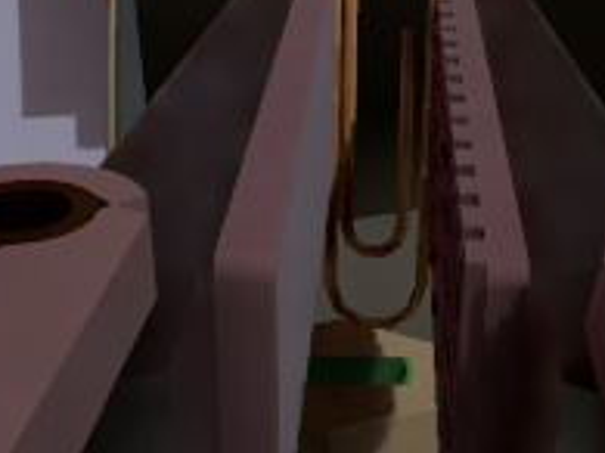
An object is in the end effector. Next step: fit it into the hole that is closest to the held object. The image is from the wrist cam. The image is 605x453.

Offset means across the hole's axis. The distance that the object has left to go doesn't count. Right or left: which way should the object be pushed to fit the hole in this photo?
It should be pushed to the left.
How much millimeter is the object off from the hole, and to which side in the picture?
4.1 mm to the right
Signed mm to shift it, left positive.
4.1 mm
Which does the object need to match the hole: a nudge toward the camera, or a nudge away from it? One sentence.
It needs a nudge away from the camera.
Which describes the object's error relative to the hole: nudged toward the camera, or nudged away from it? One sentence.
It's nudged toward the camera.
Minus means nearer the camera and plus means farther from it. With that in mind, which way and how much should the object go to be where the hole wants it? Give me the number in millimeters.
+3.0 mm
